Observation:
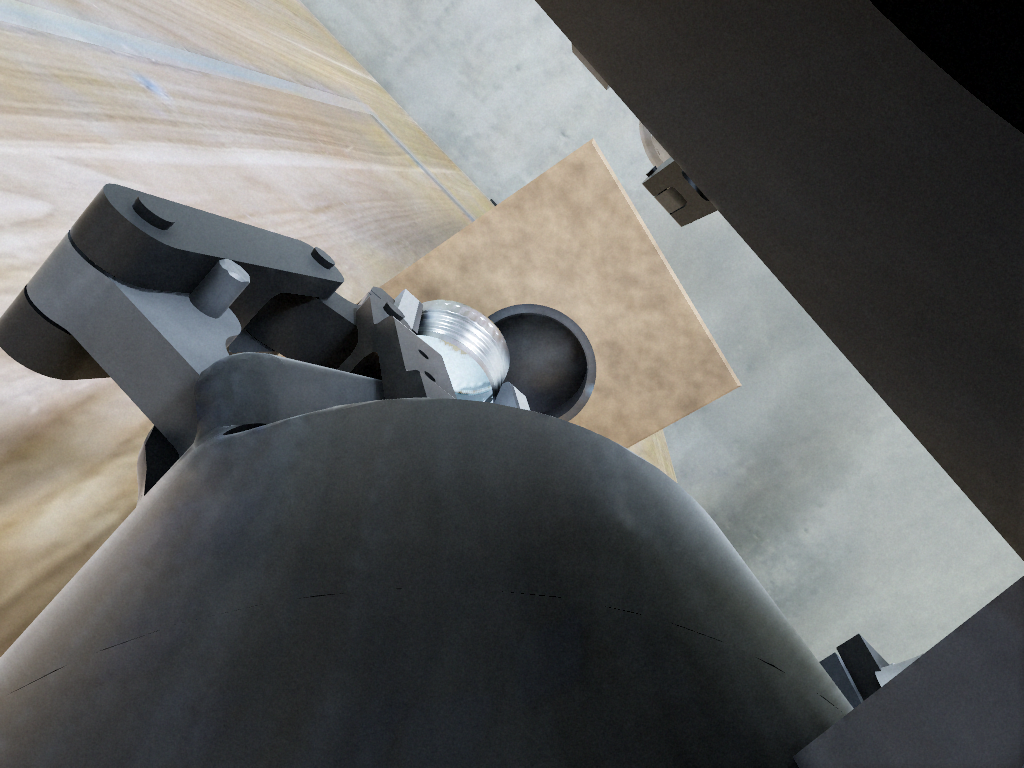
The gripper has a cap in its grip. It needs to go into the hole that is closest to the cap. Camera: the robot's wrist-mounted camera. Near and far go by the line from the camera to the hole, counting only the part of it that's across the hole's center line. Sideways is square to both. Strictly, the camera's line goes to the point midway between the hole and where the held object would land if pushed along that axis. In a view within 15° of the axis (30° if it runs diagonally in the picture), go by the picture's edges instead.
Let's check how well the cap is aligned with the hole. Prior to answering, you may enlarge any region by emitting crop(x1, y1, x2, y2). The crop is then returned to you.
crop(250, 100, 710, 560)
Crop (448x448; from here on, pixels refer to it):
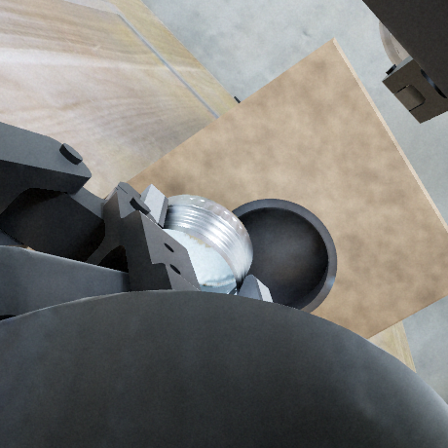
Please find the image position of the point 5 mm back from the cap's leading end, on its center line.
(193, 251)
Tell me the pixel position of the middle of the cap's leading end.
(199, 241)
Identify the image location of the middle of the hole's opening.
(271, 263)
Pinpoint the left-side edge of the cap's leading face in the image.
(147, 216)
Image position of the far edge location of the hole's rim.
(247, 310)
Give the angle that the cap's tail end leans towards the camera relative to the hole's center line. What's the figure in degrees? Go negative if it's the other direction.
-24
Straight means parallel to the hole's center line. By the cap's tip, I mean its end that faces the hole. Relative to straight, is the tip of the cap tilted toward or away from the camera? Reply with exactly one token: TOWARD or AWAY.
TOWARD
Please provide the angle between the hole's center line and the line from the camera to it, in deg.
17°
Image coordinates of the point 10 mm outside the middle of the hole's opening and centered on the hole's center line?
(268, 272)
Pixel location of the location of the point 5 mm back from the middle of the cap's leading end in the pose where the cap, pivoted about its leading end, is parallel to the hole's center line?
(196, 245)
